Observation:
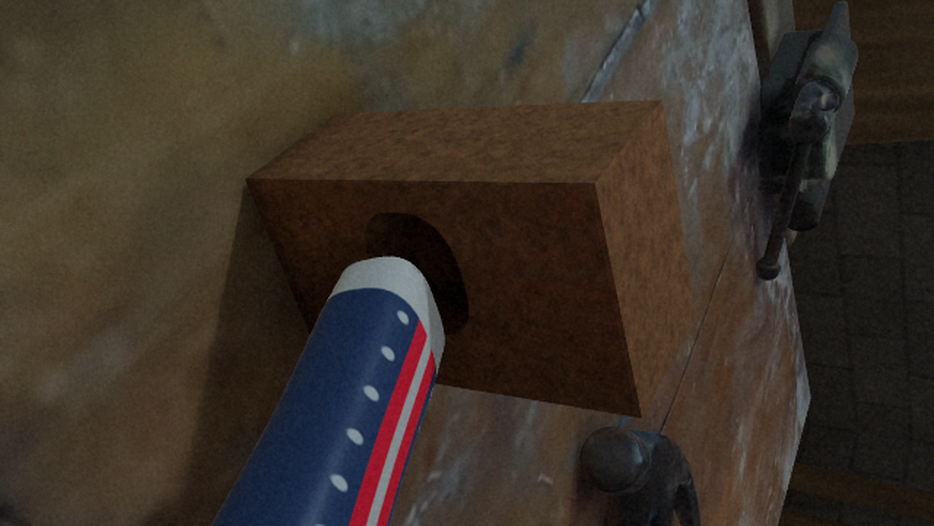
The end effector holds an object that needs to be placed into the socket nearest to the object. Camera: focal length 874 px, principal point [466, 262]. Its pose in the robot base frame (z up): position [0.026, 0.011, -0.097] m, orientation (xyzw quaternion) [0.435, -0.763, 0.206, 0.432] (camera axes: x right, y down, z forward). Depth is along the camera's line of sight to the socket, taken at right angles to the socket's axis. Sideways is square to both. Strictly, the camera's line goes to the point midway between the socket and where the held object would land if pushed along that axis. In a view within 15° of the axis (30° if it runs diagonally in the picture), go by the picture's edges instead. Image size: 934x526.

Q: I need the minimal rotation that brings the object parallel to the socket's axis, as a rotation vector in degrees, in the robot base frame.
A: [-20, 0, 0]
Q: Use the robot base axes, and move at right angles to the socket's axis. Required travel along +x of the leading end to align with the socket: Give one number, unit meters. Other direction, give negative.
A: -0.0012
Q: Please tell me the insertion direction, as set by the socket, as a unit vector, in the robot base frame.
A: [0.00, -1.00, 0.00]
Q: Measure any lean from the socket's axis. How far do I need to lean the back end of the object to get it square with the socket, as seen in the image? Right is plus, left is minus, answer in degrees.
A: -13°
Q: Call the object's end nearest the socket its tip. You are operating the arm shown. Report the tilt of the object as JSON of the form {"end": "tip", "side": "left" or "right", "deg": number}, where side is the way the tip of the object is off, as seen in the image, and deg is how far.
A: {"end": "tip", "side": "left", "deg": 13}
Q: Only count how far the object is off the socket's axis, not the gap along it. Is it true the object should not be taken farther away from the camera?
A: No
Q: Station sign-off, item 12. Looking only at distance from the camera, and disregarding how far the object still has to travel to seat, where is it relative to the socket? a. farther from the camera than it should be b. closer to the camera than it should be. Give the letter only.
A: b
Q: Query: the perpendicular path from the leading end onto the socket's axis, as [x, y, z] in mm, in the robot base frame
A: [-1.2, 0.0, -3.6]
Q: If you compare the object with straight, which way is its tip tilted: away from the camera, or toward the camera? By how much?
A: Away from the camera, 16 degrees
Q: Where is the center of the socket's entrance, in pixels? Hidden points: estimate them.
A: [415, 275]
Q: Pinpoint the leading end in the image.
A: [397, 302]
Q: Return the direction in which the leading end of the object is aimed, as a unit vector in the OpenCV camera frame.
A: [0.17, -0.53, 0.83]
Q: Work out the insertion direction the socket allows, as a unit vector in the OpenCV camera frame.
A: [0.49, -0.54, 0.69]
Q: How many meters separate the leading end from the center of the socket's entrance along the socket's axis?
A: 0.0128 m
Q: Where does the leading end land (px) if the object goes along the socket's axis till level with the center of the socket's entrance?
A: [426, 272]
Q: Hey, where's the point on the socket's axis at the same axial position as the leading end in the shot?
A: [386, 305]
